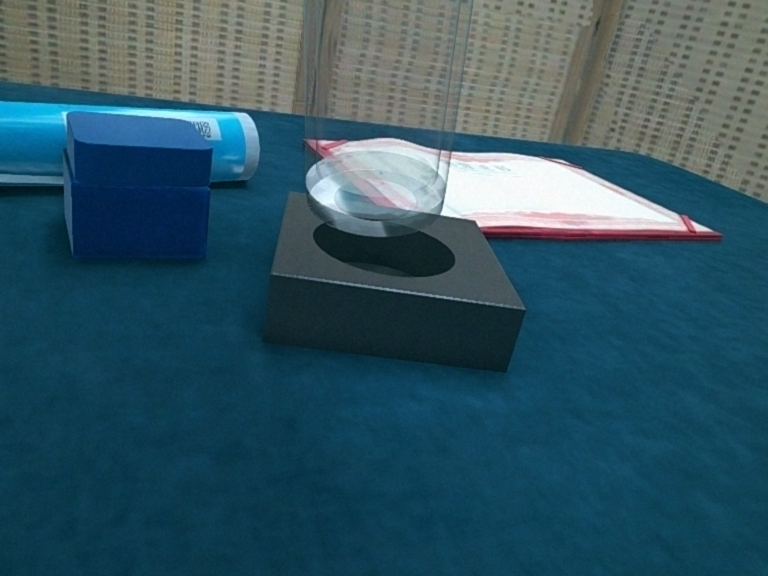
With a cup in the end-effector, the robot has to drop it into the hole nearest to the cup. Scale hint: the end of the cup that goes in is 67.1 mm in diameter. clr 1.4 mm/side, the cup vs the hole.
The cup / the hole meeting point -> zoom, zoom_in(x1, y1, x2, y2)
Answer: zoom_in(210, 10, 670, 470)
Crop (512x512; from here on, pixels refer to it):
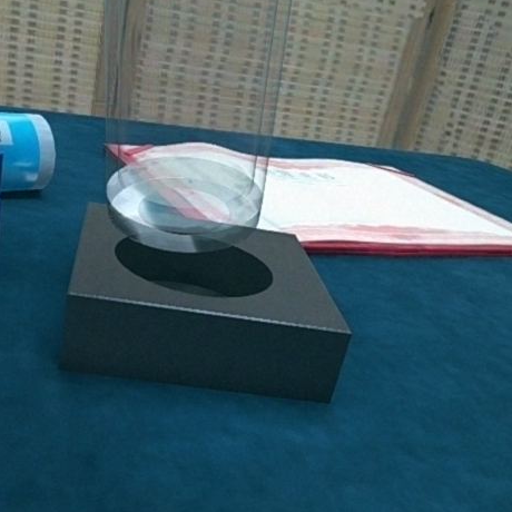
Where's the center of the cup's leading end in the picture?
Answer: (183, 211)
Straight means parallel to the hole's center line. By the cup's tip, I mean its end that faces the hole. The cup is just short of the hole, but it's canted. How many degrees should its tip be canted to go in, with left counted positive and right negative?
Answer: +6°
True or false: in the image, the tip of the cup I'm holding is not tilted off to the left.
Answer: True
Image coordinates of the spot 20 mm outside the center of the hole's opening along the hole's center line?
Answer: (203, 218)
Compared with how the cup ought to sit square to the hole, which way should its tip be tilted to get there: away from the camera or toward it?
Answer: Toward it
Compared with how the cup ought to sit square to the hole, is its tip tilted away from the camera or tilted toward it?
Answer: Away from the camera
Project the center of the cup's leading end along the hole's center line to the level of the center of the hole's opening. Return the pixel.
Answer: (176, 249)
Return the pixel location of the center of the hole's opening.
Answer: (194, 261)
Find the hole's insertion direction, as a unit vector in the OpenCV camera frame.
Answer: [-0.18, 0.89, 0.42]
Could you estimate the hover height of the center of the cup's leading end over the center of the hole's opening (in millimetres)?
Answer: 18 mm
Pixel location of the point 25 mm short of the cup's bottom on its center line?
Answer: (187, 159)
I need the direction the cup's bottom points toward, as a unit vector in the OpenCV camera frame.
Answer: [-0.07, 0.79, 0.61]
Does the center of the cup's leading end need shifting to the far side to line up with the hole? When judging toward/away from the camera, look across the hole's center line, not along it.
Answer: No
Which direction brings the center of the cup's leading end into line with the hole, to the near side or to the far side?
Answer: Near side
